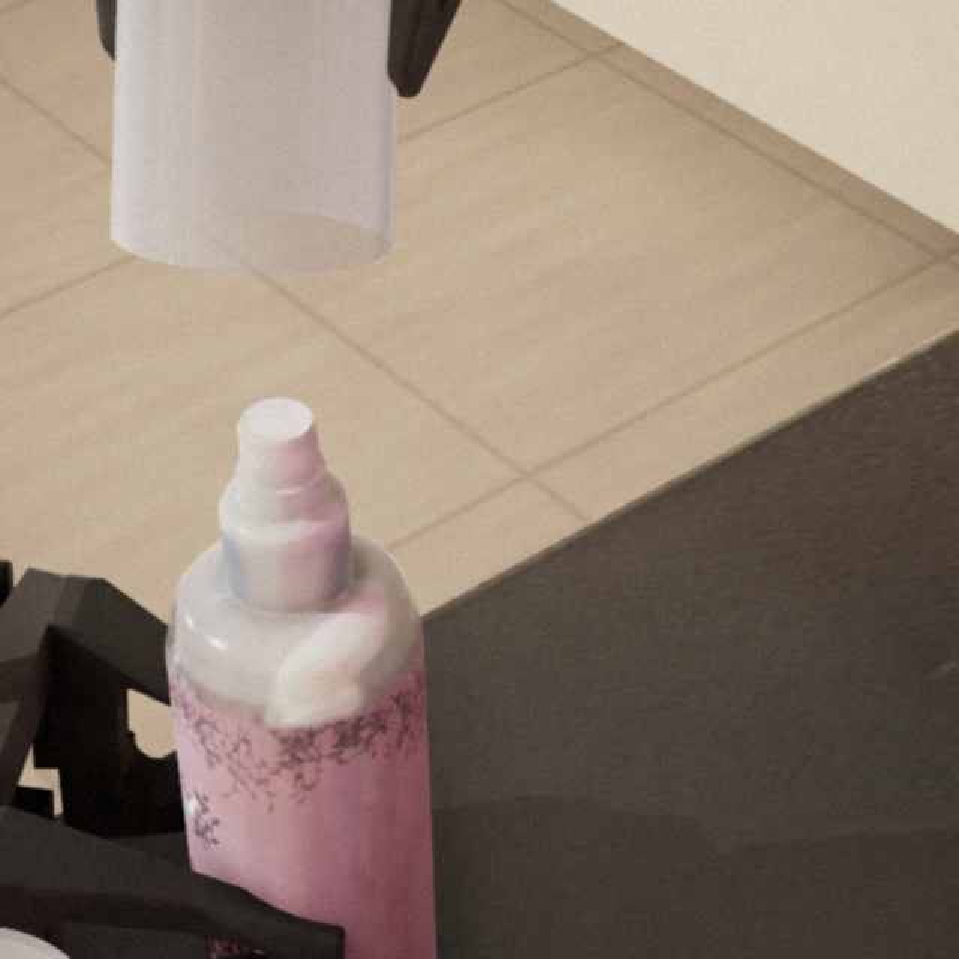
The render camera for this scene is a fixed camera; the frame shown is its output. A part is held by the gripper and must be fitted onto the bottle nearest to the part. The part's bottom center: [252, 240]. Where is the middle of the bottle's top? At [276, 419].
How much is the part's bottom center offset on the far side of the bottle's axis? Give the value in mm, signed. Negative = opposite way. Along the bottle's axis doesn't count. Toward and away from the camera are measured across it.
+3.4
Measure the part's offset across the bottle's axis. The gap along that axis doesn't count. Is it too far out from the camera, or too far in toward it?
Too far out from the camera, 3.4 mm.
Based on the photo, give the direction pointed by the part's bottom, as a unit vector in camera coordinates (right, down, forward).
[-0.05, 0.95, 0.31]
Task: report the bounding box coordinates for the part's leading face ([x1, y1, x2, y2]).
[110, 209, 393, 274]
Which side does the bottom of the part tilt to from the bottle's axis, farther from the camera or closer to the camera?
Closer
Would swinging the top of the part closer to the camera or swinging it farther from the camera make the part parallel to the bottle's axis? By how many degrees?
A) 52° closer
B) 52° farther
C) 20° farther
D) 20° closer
D
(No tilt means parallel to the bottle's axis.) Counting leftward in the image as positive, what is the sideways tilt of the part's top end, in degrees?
-7°
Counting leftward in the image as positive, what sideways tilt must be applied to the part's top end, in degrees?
7°
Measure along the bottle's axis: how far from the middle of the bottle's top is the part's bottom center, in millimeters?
38.3 mm
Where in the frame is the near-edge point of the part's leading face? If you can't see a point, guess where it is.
[262, 274]
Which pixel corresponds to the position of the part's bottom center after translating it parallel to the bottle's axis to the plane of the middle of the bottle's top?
[269, 409]
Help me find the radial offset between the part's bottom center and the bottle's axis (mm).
3.6 mm
